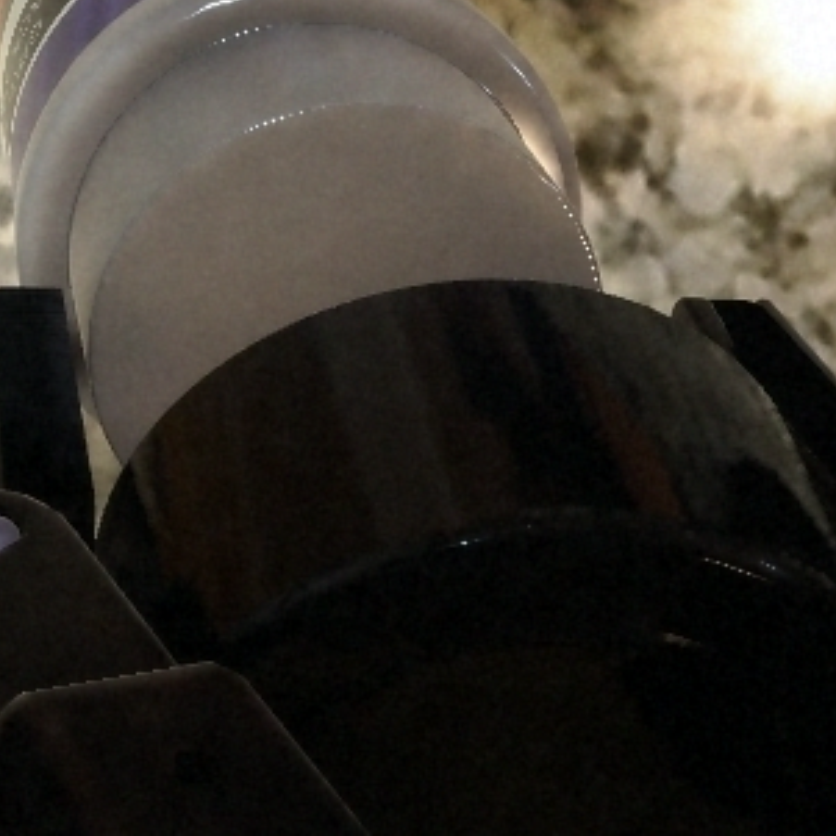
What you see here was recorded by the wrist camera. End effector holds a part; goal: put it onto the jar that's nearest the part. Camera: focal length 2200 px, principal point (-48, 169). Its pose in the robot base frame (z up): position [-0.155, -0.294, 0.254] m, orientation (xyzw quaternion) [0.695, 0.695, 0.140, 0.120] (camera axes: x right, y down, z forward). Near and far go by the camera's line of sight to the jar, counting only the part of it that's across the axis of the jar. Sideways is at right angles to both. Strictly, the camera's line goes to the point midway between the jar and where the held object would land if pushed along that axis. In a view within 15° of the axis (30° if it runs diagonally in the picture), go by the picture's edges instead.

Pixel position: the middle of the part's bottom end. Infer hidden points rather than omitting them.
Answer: (444, 564)
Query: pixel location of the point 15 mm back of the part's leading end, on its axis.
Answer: (497, 744)
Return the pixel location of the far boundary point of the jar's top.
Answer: (437, 551)
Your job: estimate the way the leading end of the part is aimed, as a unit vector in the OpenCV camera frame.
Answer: [-0.01, -0.54, 0.84]
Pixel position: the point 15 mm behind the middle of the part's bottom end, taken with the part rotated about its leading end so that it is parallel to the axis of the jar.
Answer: (506, 703)
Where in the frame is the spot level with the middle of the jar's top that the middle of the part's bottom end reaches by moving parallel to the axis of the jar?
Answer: (357, 370)
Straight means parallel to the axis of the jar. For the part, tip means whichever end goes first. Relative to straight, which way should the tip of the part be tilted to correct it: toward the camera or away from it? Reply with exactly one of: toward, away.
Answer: away
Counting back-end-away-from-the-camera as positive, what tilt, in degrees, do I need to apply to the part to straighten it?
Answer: -10 degrees
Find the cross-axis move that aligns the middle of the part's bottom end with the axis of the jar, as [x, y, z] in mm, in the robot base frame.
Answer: [-1.9, -1.0, 0.0]
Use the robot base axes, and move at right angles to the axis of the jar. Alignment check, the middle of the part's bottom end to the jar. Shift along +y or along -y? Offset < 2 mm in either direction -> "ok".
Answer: ok
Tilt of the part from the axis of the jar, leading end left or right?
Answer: Right
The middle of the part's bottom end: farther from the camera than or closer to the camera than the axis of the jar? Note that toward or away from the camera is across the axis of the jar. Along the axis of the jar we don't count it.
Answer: Farther
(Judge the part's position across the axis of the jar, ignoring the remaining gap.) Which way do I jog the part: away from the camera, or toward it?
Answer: toward
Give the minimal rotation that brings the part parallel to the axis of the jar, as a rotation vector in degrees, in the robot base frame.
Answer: [-1, -11, 0]
